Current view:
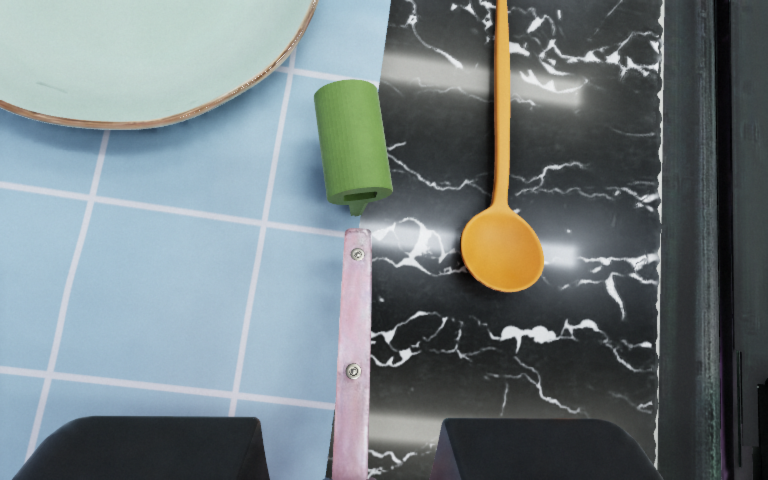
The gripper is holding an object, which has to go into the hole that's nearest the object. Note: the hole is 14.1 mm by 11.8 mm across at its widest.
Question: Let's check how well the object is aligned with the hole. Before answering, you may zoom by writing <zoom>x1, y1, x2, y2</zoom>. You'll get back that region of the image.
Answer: <zoom>290, 170, 440, 320</zoom>
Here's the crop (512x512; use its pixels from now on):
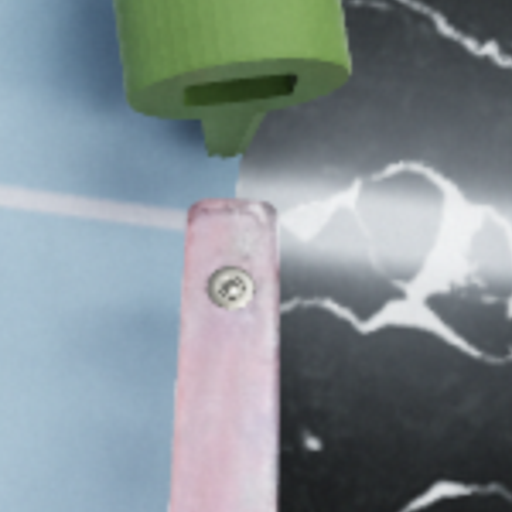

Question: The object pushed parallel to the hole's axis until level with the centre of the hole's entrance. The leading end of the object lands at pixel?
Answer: [216, 93]

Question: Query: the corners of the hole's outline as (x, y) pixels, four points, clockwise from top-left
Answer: [183, 85], [300, 71], [292, 95], [182, 108]

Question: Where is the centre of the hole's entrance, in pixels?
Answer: [239, 90]

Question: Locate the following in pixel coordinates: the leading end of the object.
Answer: [233, 212]

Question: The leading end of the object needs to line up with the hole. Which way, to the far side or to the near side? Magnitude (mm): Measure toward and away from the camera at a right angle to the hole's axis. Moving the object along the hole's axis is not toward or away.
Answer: 0 mm

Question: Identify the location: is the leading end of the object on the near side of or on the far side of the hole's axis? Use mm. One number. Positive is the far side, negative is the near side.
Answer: 0

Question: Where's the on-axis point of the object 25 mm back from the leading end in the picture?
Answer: [227, 403]

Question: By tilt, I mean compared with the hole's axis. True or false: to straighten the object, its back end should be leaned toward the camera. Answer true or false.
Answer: false

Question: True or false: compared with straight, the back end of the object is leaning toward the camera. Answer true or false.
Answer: true

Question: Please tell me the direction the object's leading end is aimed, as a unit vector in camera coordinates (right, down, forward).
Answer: [0.00, -0.88, 0.47]

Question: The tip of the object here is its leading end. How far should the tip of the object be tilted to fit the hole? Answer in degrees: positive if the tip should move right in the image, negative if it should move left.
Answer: -9°

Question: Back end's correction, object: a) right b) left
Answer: a

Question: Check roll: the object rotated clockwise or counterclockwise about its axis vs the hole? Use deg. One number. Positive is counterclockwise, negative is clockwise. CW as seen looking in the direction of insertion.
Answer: 1

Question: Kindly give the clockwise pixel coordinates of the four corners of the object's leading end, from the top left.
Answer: [189, 193], [278, 196], [276, 230], [190, 228]
